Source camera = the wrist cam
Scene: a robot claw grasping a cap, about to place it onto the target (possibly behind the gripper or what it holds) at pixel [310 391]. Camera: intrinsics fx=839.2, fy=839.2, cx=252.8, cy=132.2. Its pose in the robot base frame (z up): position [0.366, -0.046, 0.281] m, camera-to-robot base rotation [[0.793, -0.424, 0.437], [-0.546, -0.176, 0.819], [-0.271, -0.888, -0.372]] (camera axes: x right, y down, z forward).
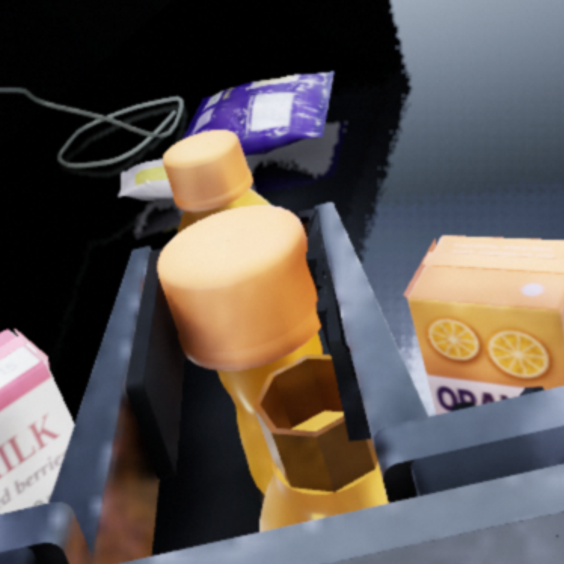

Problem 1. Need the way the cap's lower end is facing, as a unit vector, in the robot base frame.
[-0.02, -0.02, -1.00]
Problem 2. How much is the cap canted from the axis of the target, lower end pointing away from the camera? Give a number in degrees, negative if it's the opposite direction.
-1.3
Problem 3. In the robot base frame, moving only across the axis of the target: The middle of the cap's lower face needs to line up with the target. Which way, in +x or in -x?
+x
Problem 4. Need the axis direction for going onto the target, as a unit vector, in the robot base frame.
[0.00, 0.00, -1.00]
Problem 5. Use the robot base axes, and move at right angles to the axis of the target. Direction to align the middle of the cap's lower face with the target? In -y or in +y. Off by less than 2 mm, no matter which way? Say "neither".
-y
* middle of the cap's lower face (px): (253, 320)
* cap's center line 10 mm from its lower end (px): (240, 279)
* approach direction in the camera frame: [0.27, 0.89, 0.37]
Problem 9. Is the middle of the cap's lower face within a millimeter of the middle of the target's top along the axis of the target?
no
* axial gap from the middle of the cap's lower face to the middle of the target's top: 21.3 mm
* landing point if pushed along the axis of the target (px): (280, 400)
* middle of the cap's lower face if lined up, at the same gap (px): (285, 311)
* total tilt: 1.4°
